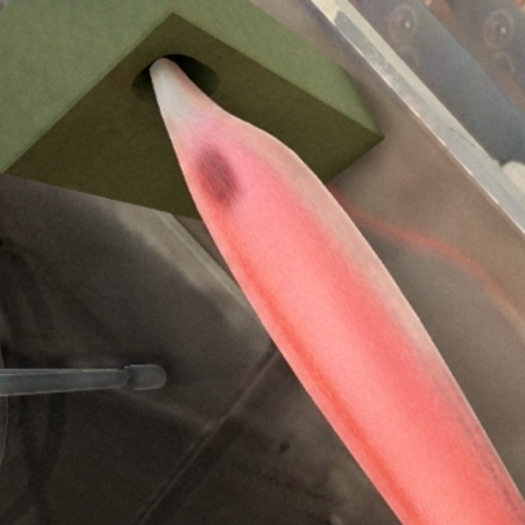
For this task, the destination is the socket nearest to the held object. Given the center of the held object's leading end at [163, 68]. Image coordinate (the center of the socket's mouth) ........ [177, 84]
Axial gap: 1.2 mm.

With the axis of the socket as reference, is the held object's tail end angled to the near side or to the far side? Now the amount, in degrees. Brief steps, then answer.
If it were straight, the held object would be seen about 55° from end-on
It's seen about 52° from end-on
Its tail end leans 55 - 52 = 3° to the near side, so its leading end points to the far side
So: near side, 3°

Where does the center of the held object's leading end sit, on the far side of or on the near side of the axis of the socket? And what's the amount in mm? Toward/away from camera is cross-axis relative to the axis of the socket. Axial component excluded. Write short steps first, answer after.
Leading end at [163, 68], socket at [177, 84]
Gap along the axis ≈ 1.2 mm
Pushed straight in, it lands at [159, 62]
Its miss has a component of 27.1 px to the near side
Scale that way ≈ 4.16 px/mm
Offset = 27.1 / 4.16 = 6.5 mm
So: near side, 6.5 mm

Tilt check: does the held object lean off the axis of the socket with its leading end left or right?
left

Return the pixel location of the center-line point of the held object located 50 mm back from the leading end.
[326, 311]

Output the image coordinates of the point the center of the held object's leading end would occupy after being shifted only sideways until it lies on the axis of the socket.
[180, 90]

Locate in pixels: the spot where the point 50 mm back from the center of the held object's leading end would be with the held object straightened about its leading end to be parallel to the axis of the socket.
[314, 322]
